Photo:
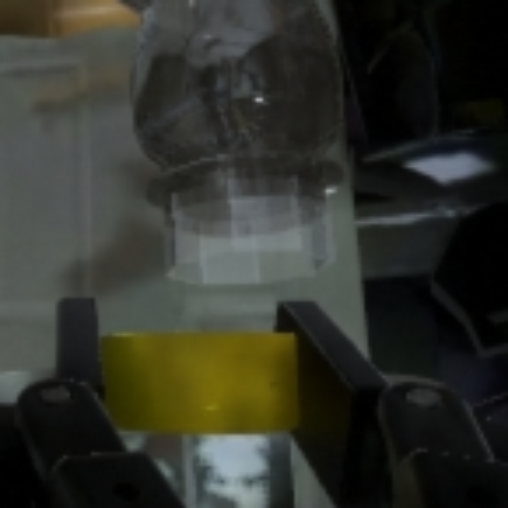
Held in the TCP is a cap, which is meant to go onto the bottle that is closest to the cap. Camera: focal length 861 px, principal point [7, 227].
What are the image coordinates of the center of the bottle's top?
[248, 270]

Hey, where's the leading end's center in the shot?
[195, 335]

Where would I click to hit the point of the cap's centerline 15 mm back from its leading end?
[198, 421]

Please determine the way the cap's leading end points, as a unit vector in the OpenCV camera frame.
[0.00, -0.99, 0.16]

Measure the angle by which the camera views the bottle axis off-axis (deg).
78°

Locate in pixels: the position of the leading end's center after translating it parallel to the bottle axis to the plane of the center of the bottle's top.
[192, 277]

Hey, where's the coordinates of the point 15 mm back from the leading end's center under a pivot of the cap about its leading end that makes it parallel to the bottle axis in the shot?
[200, 421]

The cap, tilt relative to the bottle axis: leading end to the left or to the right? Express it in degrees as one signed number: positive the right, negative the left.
1

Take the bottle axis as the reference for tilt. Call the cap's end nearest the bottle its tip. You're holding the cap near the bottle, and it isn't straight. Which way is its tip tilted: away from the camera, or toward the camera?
toward

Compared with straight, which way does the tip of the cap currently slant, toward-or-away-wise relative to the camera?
Toward the camera

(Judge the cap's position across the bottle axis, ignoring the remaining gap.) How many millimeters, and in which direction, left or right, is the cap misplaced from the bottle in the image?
9.9 mm, left

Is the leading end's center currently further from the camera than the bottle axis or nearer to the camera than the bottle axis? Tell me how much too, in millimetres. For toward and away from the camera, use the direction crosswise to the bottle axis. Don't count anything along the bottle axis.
Can't tell exactly from this view: somewhere between 5.0 mm nearer and 7.0 mm further. A closer look or another angle would help.
